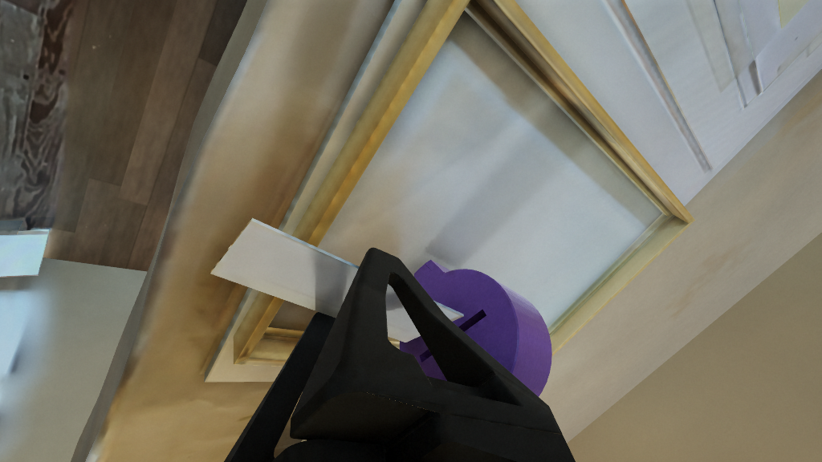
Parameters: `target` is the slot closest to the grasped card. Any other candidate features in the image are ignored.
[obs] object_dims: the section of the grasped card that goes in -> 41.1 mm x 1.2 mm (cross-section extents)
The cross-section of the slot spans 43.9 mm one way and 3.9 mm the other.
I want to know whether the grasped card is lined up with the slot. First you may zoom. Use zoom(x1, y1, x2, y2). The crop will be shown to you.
zoom(170, 12, 620, 462)
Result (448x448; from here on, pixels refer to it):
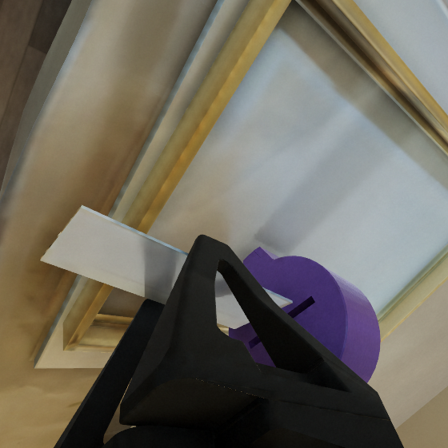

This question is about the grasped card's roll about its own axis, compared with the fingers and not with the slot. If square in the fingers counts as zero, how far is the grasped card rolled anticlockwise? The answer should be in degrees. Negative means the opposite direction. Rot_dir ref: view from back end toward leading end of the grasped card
-16

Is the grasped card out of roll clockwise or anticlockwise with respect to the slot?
clockwise

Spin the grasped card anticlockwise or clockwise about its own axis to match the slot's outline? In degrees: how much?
anticlockwise, 17°

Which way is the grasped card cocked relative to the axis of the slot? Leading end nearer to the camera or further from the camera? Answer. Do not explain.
nearer

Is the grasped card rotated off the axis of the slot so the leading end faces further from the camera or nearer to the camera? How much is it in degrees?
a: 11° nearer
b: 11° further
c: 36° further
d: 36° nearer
a

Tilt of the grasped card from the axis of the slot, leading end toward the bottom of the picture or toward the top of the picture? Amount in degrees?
down, 2°

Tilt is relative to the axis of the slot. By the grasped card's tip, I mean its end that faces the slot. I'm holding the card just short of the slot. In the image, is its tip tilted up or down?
Down

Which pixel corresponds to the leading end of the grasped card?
(261, 316)

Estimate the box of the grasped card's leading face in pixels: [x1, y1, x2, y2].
[234, 301, 293, 329]

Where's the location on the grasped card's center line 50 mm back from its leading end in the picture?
(172, 280)

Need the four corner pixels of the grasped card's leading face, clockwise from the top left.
(234, 327), (293, 301), (293, 303), (234, 329)

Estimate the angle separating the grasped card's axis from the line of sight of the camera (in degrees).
51°

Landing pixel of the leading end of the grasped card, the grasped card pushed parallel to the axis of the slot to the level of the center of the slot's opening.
(279, 322)

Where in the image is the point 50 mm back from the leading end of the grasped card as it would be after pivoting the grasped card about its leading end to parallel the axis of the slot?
(182, 289)
